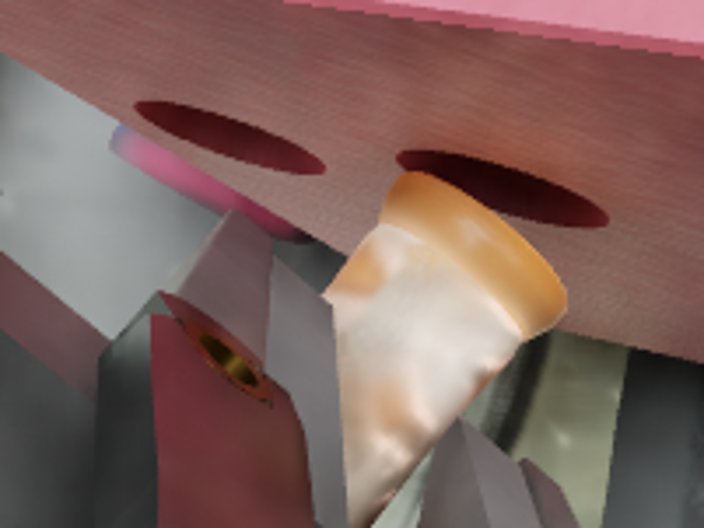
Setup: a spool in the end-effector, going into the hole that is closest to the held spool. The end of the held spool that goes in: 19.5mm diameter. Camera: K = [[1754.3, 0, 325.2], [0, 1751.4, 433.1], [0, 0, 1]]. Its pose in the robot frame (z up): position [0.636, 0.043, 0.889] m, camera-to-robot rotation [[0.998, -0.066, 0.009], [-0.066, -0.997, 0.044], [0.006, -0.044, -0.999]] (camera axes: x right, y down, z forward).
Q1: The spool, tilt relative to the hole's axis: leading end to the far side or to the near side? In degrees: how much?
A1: Far side, 4°

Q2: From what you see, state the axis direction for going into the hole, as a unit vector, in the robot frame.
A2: [0.37, 0.93, 0.00]

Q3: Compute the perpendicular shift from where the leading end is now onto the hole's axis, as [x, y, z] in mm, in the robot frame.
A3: [0.0, 0.0, 0.2]

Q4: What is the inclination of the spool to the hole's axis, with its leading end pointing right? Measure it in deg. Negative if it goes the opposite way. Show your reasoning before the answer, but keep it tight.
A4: Leading end at [487, 238]
20 mm back along its center line: [348, 407]
If it were straight, that would be at [420, 447]
The difference has a component of 80.2 px left
At about 11.09 px/mm, that's 80.2 / 11.09 = 7.2 mm
Its back end leans asin(7.2 / 20) = 21° that way, so its leading end points right
=> 21

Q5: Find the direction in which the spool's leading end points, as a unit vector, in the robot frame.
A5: [0.68, 0.73, -0.04]

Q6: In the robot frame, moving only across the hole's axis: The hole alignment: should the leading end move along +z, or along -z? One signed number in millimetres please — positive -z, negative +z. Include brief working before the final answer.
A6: Move right ≈ 0.0 mm, along [0.93, -0.37, 0.05]
Move to the far side ≈ -0.2 mm, along [0.04, -0.02, -1.00]
z: 0.0 × 0.05 + -0.2 × -1.0 = 0.2 mm
=> -0.2
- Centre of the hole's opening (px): [501, 190]
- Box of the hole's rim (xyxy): [395, 149, 609, 228]
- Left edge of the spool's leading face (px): [403, 172]
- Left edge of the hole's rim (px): [395, 157]
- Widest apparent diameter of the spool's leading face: 214 px
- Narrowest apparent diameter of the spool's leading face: 48 px
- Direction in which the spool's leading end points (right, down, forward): [0.63, -0.77, 0.08]
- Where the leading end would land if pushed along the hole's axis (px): [502, 190]
